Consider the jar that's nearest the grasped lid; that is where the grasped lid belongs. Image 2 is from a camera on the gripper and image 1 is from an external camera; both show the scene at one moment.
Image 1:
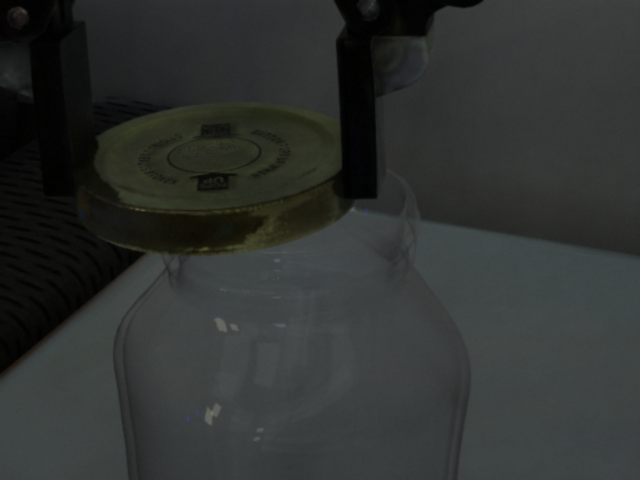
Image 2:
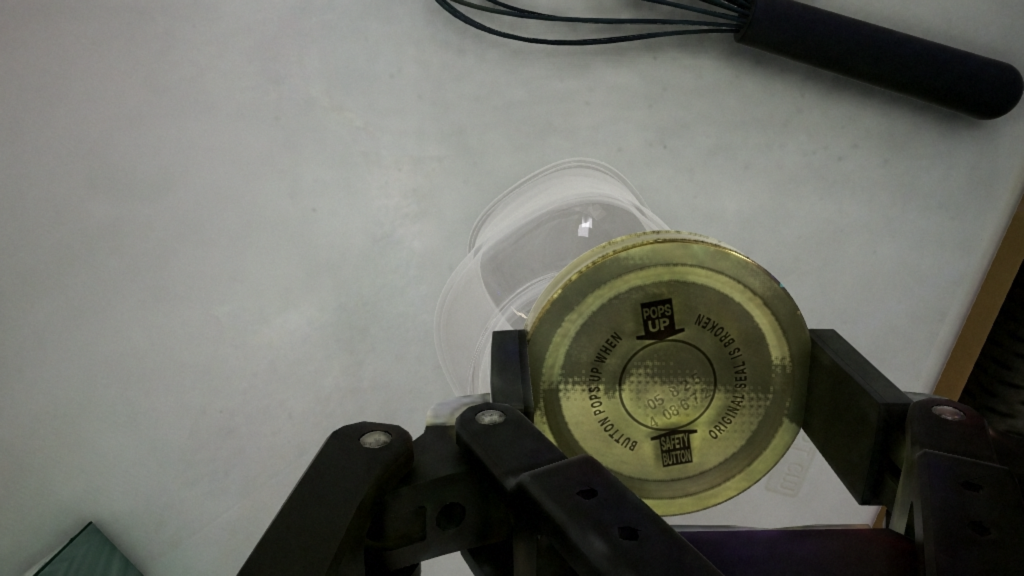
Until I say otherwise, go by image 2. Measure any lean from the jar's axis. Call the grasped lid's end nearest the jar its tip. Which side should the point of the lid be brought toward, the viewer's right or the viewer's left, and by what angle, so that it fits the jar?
The viewer's right, 3°

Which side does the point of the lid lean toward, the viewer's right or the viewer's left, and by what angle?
The viewer's left, 3°

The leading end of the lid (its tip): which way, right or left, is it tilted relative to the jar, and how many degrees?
Left, 3°

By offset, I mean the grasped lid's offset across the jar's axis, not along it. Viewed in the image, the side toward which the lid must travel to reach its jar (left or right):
Left

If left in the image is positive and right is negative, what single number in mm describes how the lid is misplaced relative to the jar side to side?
-16.5 mm

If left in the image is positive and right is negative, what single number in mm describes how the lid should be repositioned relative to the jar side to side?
+16.5 mm

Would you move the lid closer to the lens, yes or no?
No
